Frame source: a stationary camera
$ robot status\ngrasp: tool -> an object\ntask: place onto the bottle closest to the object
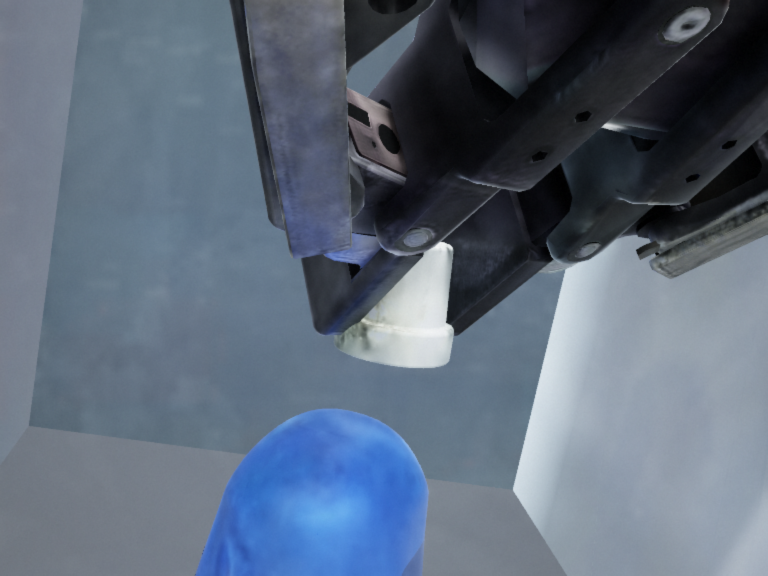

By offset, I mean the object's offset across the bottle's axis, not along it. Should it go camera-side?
Yes.
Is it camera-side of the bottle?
No.
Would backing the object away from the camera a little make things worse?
Yes
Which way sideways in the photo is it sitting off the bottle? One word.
right
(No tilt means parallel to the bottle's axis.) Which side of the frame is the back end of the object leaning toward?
Left
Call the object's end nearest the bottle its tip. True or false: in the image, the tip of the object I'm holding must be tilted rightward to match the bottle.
False
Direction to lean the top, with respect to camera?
Toward the camera.
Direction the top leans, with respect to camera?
Away from the camera.
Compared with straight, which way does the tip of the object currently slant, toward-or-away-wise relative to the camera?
Toward the camera
